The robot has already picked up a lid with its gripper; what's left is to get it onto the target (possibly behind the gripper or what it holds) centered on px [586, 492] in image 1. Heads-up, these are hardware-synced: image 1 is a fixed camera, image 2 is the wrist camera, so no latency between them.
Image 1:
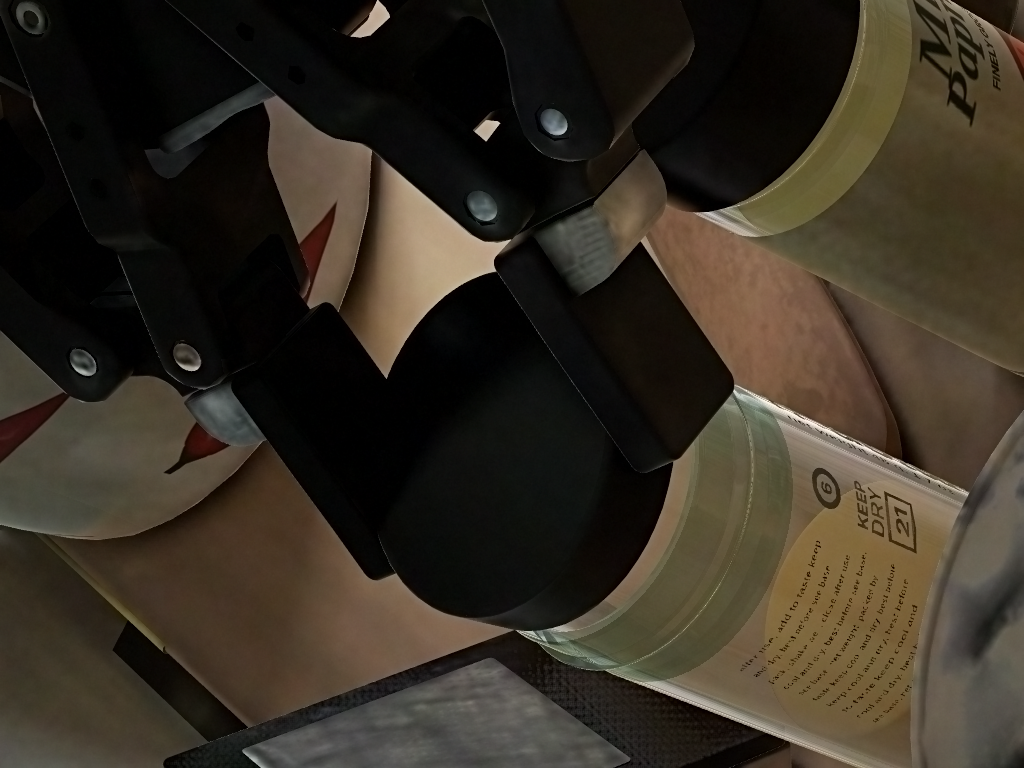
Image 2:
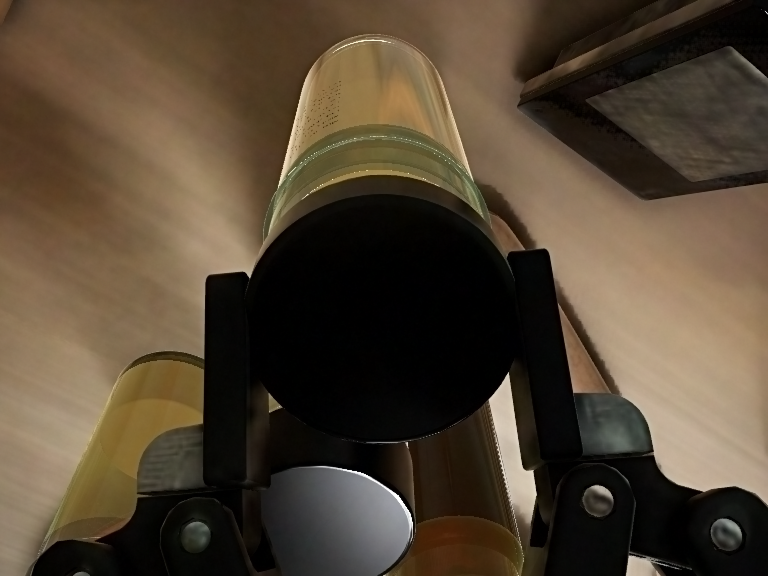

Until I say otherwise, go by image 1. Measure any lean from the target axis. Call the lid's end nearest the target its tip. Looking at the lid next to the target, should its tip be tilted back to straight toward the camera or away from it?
Its tip should be tilted back toward the camera.
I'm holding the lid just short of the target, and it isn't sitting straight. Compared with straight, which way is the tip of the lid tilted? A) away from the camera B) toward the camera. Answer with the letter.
A
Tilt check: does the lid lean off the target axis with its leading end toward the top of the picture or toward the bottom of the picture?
up
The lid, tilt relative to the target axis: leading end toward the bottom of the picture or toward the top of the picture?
up
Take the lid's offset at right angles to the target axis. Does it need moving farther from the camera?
No.
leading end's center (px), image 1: (546, 455)
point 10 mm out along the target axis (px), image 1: (537, 471)
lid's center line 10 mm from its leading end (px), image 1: (497, 444)
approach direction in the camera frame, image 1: [0.72, 0.31, 0.62]
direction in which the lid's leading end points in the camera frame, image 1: [0.71, 0.17, 0.69]
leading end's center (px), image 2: (381, 301)
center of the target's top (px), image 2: (378, 267)
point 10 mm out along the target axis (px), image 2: (379, 293)
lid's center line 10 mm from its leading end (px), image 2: (382, 324)
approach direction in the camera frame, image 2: [-0.02, -0.53, 0.84]
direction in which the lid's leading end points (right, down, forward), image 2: [-0.01, -0.40, 0.92]
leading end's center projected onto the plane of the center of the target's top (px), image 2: (381, 280)
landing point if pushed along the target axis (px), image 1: (584, 471)
